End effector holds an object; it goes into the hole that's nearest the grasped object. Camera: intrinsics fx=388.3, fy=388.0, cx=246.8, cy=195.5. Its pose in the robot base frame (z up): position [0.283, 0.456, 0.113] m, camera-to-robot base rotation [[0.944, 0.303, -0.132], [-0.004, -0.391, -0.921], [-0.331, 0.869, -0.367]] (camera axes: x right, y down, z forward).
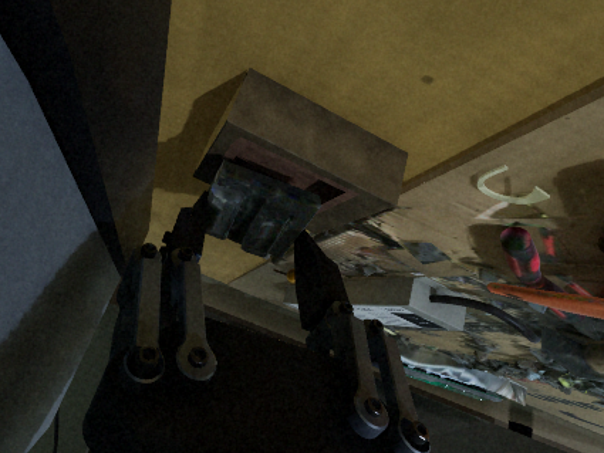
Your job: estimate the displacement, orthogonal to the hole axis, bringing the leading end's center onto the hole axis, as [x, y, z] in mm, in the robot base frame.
[9.1, 6.8, 0.0]
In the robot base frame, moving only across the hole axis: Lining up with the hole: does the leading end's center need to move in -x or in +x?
+x
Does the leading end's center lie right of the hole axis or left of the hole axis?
left
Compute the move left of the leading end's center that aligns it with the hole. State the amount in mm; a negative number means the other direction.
-8.4
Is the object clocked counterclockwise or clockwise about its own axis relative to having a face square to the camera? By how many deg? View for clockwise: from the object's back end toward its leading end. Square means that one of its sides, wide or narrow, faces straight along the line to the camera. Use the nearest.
22° clockwise
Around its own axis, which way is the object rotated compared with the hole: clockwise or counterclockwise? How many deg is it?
1° counterclockwise
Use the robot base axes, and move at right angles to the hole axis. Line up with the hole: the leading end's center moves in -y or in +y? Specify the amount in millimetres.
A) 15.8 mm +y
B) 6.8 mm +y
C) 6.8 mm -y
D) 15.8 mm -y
B
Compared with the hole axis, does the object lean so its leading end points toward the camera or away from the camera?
away
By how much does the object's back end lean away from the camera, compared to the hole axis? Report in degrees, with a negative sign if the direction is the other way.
-30
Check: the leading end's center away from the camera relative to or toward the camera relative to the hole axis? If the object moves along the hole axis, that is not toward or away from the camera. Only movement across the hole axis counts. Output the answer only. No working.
away
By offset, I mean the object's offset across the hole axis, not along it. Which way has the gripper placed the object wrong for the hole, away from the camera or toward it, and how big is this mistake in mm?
Away from the camera, 7.6 mm.
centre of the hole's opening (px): (279, 182)
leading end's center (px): (254, 204)
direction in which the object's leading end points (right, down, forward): [0.05, -0.63, 0.78]
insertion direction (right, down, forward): [0.33, -0.87, 0.37]
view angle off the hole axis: 65°
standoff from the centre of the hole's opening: 13.9 mm
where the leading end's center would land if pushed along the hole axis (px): (263, 182)
